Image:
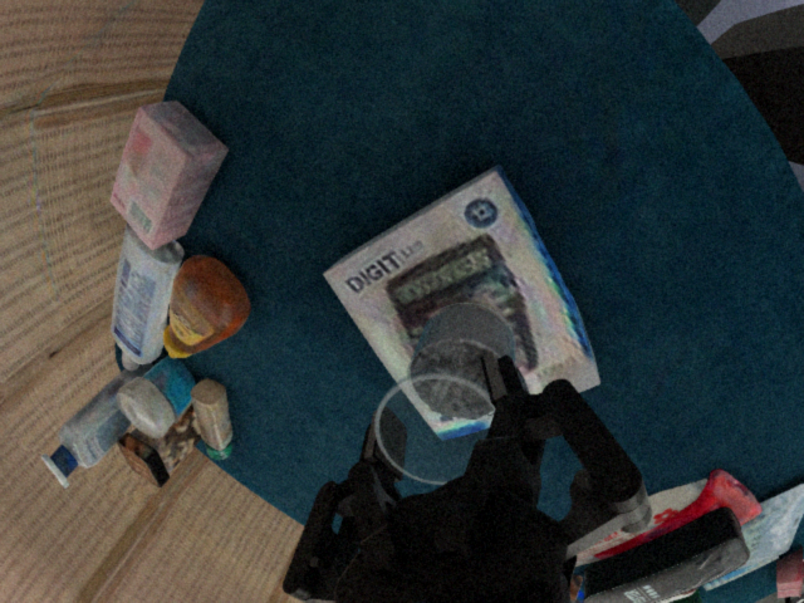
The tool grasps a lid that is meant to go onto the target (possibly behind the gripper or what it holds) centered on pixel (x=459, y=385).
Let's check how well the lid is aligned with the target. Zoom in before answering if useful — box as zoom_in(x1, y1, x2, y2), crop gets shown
zoom_in(320, 240, 570, 490)
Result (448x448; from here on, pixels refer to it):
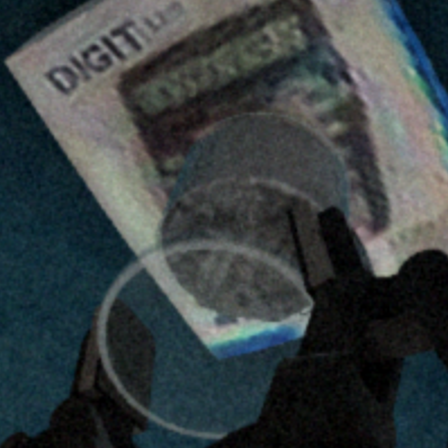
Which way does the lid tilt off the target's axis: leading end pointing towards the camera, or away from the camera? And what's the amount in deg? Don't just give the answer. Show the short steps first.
If it were straight, the lid would be seen about 48° from end-on
It's seen about 31° from end-on
Its back end leans 48 - 31 = 17° towards the camera, so its leading end points away from the camera
=> away, 17°
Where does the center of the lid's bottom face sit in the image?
[215, 335]
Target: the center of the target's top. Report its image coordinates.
[249, 261]
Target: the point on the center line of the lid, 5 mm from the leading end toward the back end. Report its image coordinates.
[213, 344]
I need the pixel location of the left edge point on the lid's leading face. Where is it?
[105, 307]
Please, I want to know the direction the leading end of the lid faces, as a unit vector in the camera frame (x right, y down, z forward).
[0.21, -0.20, 0.96]
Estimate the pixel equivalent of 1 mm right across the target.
3.4
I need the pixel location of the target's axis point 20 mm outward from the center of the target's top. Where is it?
[238, 308]
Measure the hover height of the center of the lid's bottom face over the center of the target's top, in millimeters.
31.7 mm
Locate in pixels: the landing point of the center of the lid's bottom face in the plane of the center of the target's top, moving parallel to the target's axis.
[235, 257]
